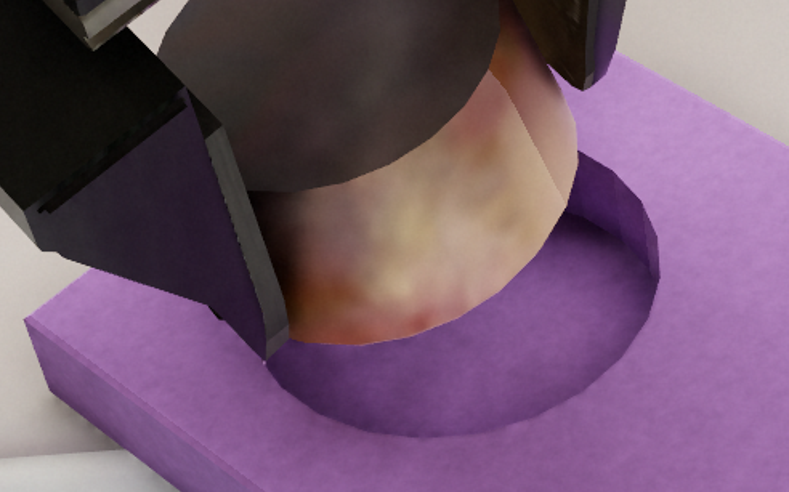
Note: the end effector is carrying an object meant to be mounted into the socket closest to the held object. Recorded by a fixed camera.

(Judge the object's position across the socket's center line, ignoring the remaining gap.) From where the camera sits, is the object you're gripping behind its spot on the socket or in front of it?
Behind

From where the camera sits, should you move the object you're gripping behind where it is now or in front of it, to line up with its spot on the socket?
In front

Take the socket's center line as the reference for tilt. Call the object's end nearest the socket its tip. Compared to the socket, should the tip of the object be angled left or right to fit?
Left.

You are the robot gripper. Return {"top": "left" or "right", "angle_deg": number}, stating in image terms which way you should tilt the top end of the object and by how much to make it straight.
{"top": "right", "angle_deg": 8}

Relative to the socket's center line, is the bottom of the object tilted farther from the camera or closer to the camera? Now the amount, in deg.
Farther, 3°

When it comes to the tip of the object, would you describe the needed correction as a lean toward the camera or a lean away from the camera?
Toward

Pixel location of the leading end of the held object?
(386, 193)

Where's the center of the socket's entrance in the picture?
(451, 275)

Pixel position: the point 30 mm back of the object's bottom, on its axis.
(322, 49)

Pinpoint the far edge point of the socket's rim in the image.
(420, 135)

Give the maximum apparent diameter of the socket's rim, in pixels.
420 px

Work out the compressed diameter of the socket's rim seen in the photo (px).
303 px

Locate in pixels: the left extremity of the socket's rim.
(245, 319)

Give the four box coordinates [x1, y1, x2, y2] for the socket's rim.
[244, 129, 660, 438]

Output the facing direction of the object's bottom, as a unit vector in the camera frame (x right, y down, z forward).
[0.26, 0.62, 0.74]

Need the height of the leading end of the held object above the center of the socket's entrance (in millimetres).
9.9 mm

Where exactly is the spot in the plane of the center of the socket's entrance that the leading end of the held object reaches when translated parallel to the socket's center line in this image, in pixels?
(397, 242)

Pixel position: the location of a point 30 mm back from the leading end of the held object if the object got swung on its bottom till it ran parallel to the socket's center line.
(351, 33)
